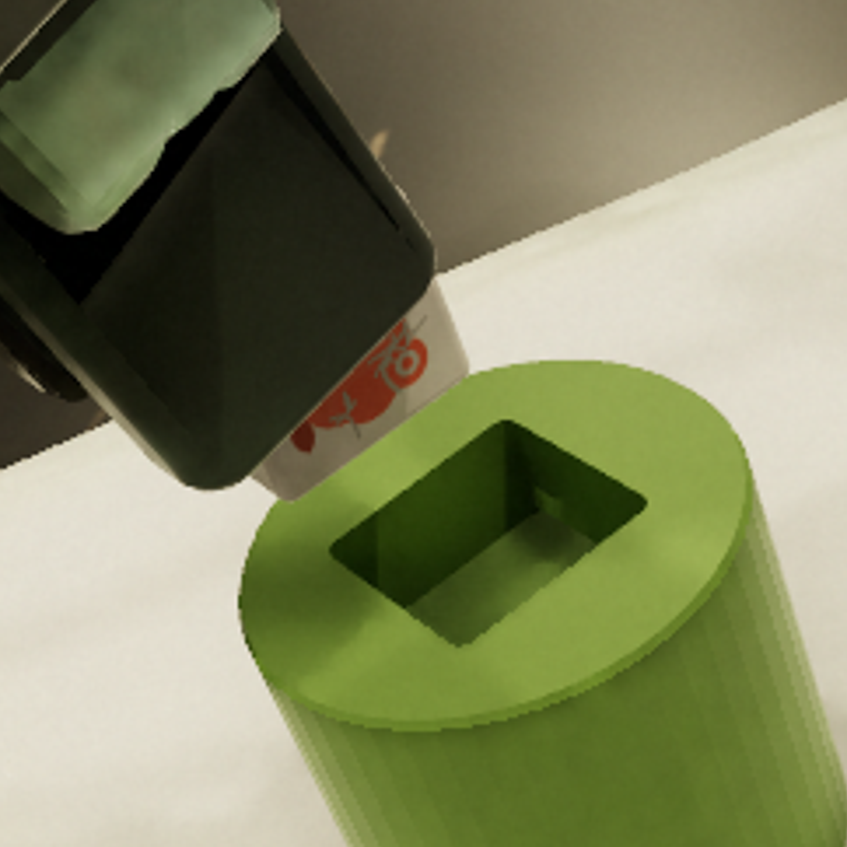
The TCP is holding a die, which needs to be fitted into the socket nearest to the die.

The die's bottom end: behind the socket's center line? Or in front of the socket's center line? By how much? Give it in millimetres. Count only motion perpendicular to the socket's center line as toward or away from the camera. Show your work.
Leading end at (324, 402), socket at (483, 527)
Gap along the axis ≈ 14.2 mm
Pushed straight in, it lands at (390, 553)
Its miss has a component of 11.1 px away from the viewer
Scale that way ≈ 8.81 px/mm
Offset = 11.1 / 8.81 = 1.3 mm
Answer: 1.3 mm behind
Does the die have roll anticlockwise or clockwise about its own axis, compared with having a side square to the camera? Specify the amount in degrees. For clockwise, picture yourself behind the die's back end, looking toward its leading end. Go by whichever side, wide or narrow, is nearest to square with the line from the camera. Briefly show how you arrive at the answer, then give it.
Across its leading end, its midline runs from (231, 469) to (415, 337)
Square to the camera, that would run from (217, 451) to (432, 353)
So it's rolled about 20° anticlockwise
Answer: 20 degrees anticlockwise
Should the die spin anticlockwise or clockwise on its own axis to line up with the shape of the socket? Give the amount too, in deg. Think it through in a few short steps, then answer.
Across its leading end, its midline runs from (231, 469) to (415, 337)
Matched to the socket, that would run from (232, 470) to (414, 336)
So it's rolled about 1° clockwise
Answer: 1 degree anticlockwise
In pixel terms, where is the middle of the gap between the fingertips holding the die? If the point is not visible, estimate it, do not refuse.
(231, 326)
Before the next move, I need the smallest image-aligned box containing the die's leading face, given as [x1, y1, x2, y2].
[176, 302, 481, 513]
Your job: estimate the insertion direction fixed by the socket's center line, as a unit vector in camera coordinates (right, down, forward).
[0.37, 0.73, 0.57]
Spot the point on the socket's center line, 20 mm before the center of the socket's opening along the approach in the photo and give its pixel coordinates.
(394, 306)
